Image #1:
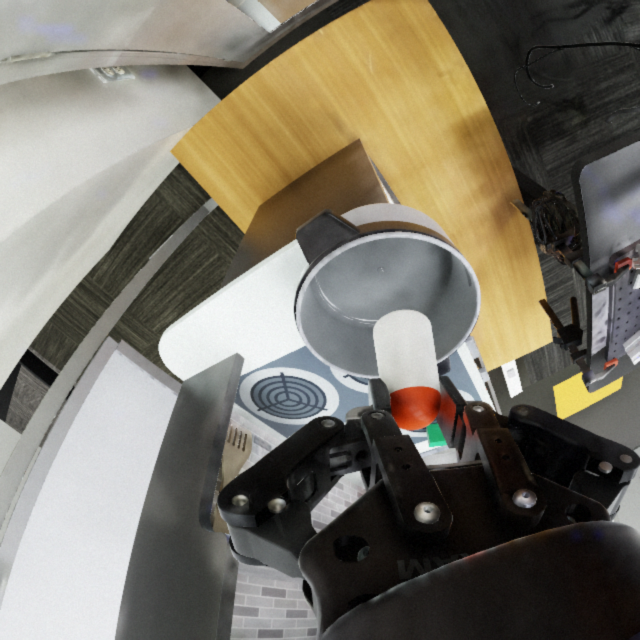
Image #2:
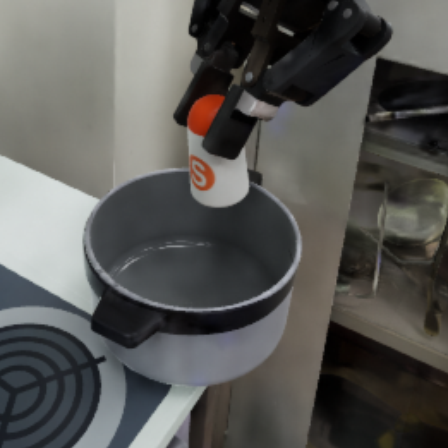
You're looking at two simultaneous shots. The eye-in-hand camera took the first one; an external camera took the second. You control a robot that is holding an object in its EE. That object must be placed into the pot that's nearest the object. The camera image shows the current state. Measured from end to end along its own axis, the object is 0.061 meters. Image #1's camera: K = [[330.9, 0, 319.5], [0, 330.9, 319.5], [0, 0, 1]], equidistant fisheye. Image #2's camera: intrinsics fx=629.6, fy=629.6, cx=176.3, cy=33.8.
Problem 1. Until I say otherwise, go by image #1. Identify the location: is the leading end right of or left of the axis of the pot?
right
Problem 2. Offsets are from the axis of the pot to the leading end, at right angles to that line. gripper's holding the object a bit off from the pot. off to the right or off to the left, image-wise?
to the right
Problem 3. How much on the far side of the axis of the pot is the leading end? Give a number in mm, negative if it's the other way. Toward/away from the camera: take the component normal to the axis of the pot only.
-14.4
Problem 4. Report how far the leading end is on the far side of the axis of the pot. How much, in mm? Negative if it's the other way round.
-14.4
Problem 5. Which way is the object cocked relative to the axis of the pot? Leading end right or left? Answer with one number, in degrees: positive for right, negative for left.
+2
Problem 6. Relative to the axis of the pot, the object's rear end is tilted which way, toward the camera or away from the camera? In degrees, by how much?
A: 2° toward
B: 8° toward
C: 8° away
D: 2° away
C
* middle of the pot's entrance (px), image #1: (391, 319)
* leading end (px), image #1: (401, 327)
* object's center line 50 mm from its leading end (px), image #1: (412, 406)
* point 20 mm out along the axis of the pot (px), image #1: (395, 341)
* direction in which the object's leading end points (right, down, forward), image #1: [0.03, -0.76, 0.65]
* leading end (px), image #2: (220, 190)
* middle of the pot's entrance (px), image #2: (193, 228)
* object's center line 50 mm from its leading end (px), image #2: (213, 116)
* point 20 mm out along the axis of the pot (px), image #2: (194, 200)
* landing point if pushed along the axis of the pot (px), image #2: (217, 223)
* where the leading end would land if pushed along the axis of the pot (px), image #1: (395, 301)
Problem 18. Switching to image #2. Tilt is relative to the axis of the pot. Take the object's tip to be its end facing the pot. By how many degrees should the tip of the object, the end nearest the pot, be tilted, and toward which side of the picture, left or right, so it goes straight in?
7° to the left
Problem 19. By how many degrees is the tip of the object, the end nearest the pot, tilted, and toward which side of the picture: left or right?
7° to the right
